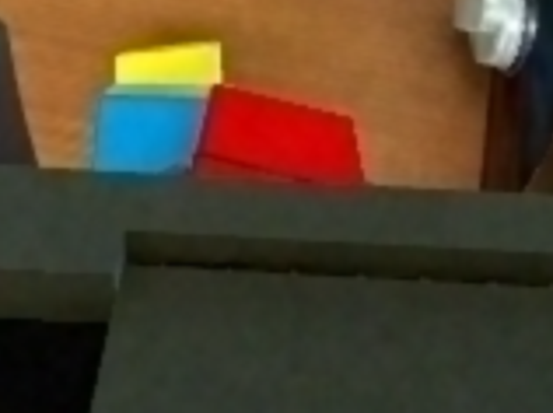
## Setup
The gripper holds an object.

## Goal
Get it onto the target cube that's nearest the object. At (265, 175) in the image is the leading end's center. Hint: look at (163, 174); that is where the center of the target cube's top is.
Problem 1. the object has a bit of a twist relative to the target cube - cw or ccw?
cw
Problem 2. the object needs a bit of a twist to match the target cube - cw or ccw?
ccw
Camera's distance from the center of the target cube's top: 18.1 cm
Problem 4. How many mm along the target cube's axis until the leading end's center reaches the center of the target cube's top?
Unclear from nearly end-on: probably 0 to 8 mm. A side view would settle it.
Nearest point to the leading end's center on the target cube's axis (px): (162, 179)
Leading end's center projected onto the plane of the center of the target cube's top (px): (263, 170)
